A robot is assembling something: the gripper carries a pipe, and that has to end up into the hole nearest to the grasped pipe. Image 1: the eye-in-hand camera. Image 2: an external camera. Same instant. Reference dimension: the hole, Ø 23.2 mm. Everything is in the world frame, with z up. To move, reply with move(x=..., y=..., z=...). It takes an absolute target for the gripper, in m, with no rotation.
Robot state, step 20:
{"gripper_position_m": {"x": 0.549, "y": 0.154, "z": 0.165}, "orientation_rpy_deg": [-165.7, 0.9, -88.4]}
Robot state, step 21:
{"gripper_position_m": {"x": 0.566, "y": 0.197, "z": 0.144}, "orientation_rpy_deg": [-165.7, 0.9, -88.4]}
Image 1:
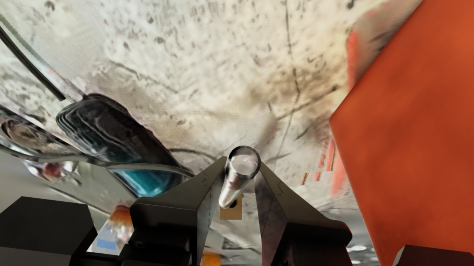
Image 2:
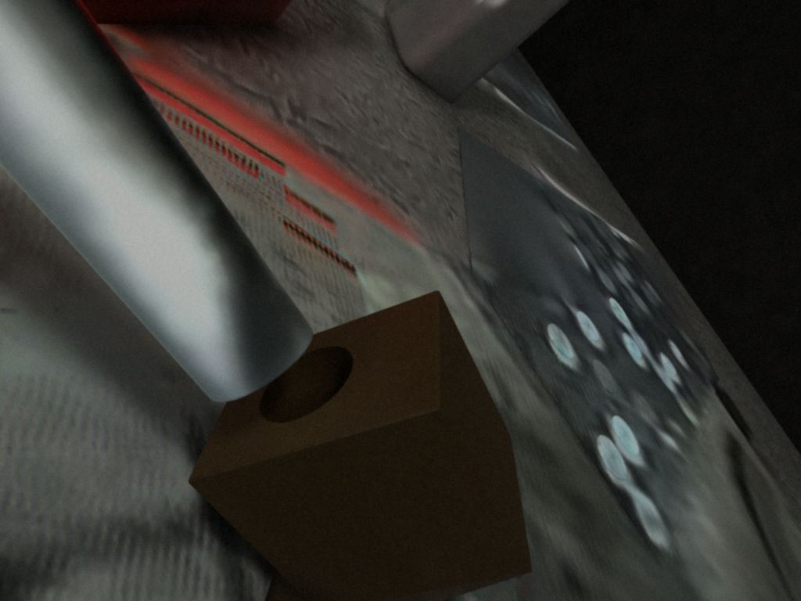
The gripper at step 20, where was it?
{"x": 0.549, "y": 0.154, "z": 0.165}
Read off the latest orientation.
[-165.7, 0.9, -88.4]
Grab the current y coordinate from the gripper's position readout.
0.197
